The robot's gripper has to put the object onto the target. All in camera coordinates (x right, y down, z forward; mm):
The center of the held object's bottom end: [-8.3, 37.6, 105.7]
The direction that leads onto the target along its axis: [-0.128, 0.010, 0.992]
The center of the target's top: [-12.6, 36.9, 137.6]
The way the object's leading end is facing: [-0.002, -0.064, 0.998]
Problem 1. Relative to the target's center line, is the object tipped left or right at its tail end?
left
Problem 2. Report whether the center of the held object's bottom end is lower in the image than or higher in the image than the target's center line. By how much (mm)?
1.0 mm lower
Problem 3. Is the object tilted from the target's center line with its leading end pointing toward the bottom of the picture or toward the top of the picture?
up
